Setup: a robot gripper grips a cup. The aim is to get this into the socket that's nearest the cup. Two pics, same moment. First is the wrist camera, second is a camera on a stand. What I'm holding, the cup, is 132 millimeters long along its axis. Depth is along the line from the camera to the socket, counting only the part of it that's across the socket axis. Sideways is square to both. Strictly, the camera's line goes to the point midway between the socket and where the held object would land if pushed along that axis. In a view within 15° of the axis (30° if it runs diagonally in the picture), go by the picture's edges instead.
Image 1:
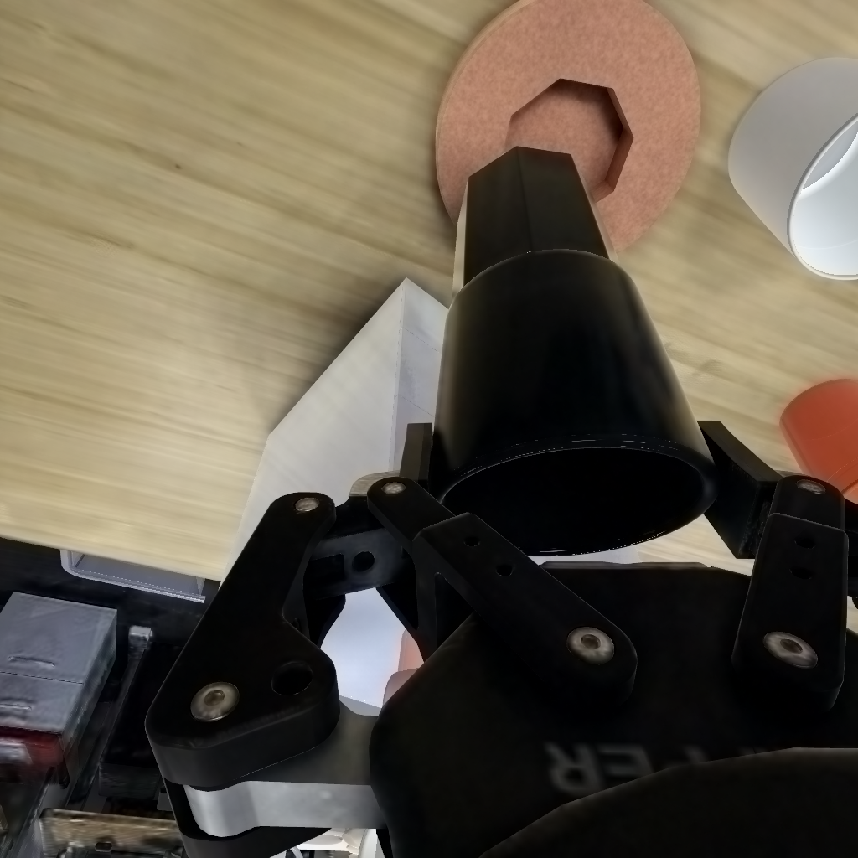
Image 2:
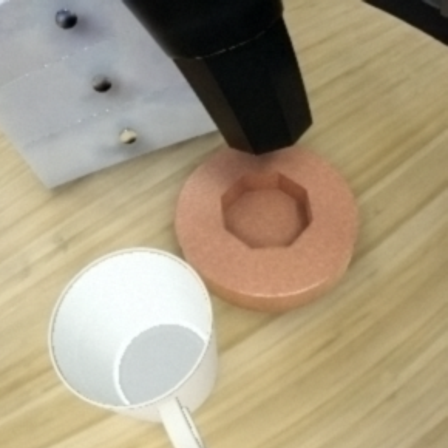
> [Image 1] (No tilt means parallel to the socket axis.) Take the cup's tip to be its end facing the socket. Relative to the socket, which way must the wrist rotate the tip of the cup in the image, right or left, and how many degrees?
Left, 9 degrees
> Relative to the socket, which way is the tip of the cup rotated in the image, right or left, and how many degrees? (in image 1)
Right, 9 degrees
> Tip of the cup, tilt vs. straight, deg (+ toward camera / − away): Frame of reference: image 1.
13°
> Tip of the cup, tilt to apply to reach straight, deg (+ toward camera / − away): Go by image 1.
-13°
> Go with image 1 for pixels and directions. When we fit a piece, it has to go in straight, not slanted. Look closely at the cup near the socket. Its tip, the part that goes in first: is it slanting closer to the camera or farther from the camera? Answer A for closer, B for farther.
A
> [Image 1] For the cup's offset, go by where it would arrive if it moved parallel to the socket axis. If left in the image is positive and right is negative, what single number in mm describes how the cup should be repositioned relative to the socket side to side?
-24.1 mm
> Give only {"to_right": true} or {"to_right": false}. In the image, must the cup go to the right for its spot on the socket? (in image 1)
{"to_right": true}
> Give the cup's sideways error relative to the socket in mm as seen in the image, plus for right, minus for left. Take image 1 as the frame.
-24.1 mm
